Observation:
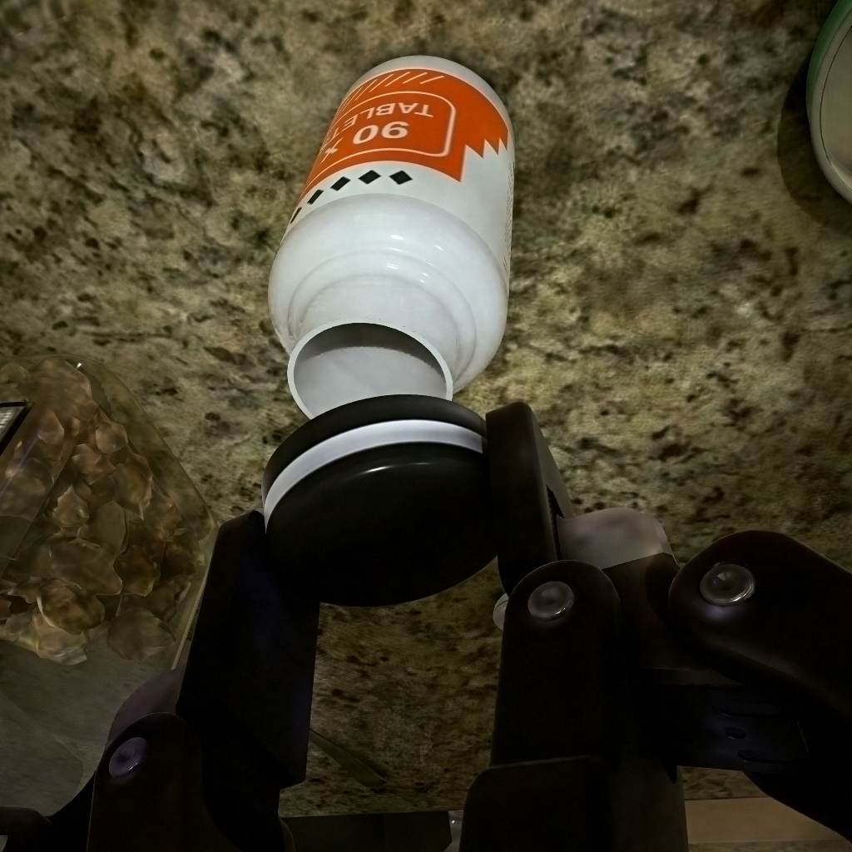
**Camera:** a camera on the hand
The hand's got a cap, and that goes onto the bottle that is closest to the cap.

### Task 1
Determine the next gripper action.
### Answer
Swing the cap's back end 18° left and 3° towards the camera, pivoting on its leading end. Move the cap 5 mm left and 2 mm away from the camera. Then guide it straight on.
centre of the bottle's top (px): [369, 385]
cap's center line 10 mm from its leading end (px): [393, 524]
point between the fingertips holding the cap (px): [388, 506]
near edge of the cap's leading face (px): [404, 392]
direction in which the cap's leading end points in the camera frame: [-0.20, -0.75, 0.64]
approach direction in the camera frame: [0.10, -0.68, 0.73]
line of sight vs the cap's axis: 53°
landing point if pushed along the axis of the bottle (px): [399, 384]
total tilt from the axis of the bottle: 18°
